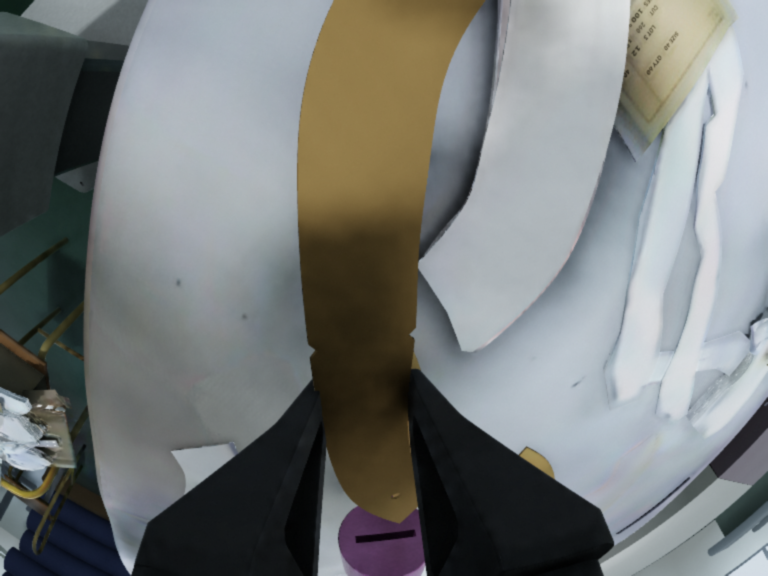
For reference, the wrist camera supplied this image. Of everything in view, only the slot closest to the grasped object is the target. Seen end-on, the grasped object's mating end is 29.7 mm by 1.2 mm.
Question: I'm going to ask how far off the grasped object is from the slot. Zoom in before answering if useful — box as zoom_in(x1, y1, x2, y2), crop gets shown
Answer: zoom_in(290, 366, 500, 576)
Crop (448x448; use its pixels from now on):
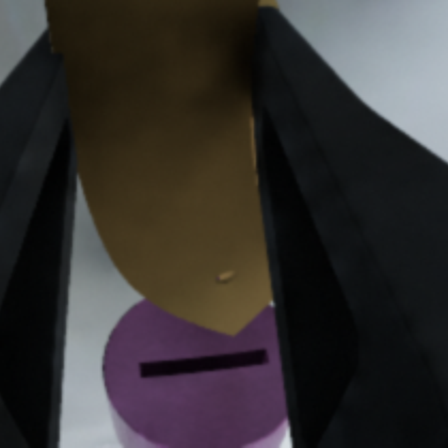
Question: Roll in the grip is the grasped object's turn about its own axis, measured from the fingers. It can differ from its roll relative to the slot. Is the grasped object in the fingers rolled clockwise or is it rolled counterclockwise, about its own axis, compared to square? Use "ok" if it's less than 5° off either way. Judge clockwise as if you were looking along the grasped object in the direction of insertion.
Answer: Counterclockwise
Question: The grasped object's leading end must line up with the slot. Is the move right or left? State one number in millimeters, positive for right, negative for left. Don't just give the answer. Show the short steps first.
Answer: Leading end at (232, 334), slot at (204, 364)
Gap along the axis ≈ 22.2 mm
Pushed straight in, it lands at (227, 368)
Its miss has a component of 23.6 px right
Scale that way ≈ 3.93 px/mm
Offset = 23.6 / 3.93 = 6.0 mm
Answer: -6.0
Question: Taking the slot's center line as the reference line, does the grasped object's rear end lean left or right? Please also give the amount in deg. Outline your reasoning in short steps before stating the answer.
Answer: Leading end at (232, 334)
50 mm back along its center line: (244, 220)
If it were straight, that would be at (248, 223)
The difference has a component of 4.2 px left
At about 5.4 px/mm, that's 4.2 / 5.4 = 0.8 mm
Its rear end leans asin(0.8 / 50) = 1° that way, so its leading end points right
Answer: Left, 1°
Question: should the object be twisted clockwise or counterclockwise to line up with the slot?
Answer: clockwise
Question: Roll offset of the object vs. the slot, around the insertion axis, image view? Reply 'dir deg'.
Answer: ccw 11
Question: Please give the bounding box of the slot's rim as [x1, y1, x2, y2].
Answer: [139, 348, 269, 377]
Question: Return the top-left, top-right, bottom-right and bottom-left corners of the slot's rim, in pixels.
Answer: (139, 362), (266, 348), (269, 363), (140, 377)
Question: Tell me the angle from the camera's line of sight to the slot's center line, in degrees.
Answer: 23°
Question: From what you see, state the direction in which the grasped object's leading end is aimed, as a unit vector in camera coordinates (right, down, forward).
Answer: [-0.01, 0.89, 0.46]
